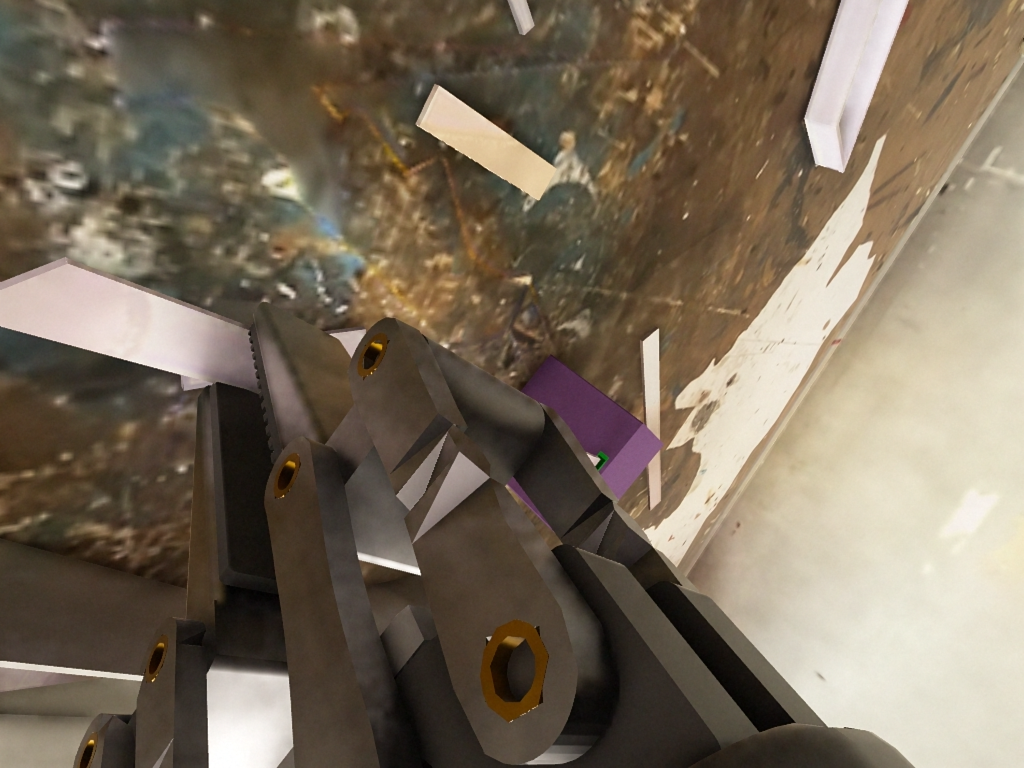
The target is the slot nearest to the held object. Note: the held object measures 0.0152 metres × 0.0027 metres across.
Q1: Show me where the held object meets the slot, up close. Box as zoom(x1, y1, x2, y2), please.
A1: zoom(540, 420, 640, 520)
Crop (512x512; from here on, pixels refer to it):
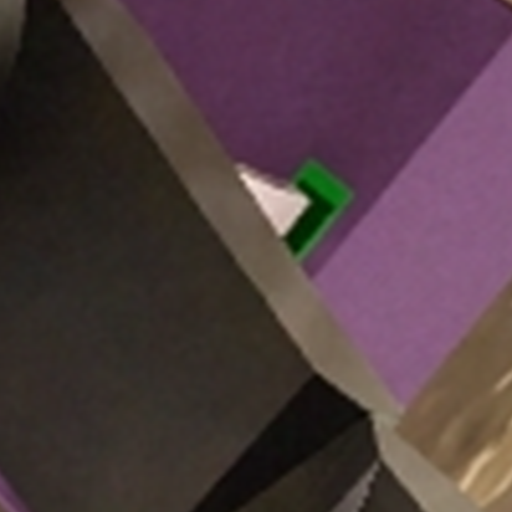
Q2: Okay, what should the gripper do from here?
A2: Swing the held object's back end 3.7° to the right and 4.9° toward the top of the picture, pivoting on its leading end. Then guide it straight in.
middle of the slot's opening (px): (265, 258)
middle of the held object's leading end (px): (254, 250)
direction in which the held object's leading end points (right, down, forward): [0.52, 0.25, 0.82]
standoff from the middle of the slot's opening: 2.1 mm
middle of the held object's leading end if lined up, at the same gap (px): (258, 253)
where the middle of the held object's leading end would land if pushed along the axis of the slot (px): (262, 255)
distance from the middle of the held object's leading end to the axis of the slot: 0.5 mm
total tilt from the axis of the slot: 6.2°
